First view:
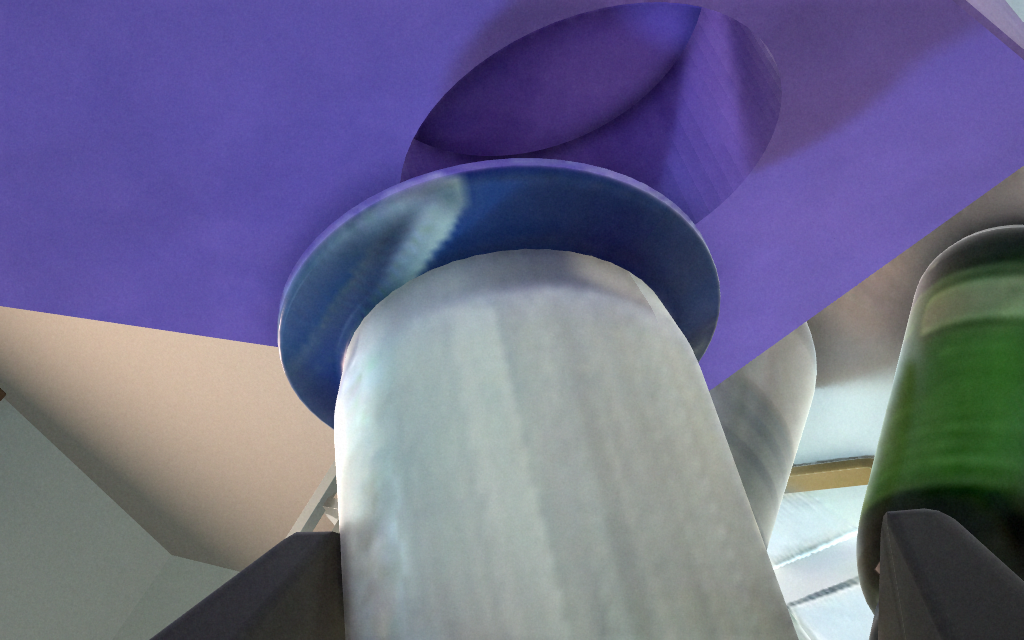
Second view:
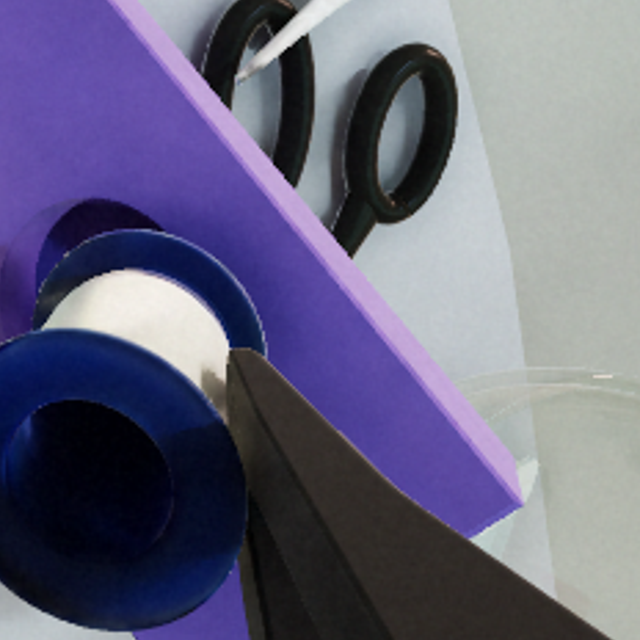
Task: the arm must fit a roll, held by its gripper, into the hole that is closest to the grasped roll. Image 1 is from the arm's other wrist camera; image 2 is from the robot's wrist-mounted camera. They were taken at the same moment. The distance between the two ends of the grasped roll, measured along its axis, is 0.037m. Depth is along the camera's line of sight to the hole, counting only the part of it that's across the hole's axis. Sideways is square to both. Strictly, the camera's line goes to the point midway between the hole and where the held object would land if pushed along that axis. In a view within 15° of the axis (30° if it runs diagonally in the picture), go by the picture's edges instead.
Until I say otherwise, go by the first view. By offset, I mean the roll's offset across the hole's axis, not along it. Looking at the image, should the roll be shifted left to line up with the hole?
No
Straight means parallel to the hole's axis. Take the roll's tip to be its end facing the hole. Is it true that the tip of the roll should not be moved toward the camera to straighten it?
No
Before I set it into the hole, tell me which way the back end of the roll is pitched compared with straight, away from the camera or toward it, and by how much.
Toward the camera by 10°
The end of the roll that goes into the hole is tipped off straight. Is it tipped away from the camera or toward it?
away
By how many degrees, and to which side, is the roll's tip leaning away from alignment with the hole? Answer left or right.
5 degrees, right
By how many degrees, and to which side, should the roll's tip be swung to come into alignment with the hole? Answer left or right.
5 degrees, left
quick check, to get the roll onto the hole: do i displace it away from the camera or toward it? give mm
away from the camera, 3 mm
